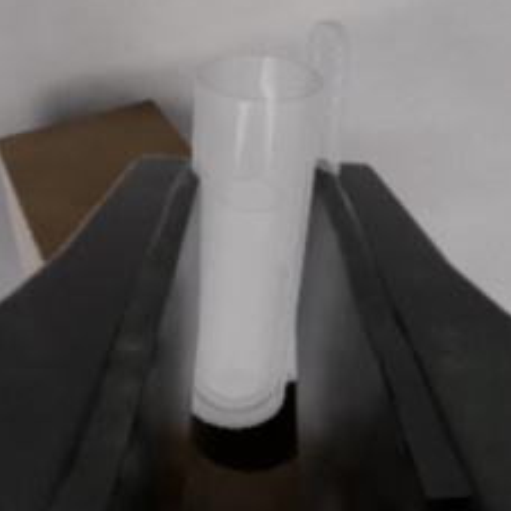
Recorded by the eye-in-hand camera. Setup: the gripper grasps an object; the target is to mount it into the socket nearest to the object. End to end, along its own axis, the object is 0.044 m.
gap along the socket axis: 0.16 cm
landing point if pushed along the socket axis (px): (246, 397)
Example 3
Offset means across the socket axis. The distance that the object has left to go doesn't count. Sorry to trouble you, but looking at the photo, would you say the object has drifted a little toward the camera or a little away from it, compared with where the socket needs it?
away
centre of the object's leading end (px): (246, 389)
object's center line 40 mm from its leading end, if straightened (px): (241, 97)
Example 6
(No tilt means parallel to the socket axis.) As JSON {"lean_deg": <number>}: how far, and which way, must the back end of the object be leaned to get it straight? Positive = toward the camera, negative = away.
{"lean_deg": 8}
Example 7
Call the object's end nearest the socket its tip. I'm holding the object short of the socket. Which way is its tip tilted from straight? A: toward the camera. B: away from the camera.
A
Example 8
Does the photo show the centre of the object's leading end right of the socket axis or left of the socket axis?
left
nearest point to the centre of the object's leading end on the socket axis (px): (265, 404)
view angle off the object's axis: 46°
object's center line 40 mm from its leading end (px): (276, 69)
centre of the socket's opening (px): (264, 412)
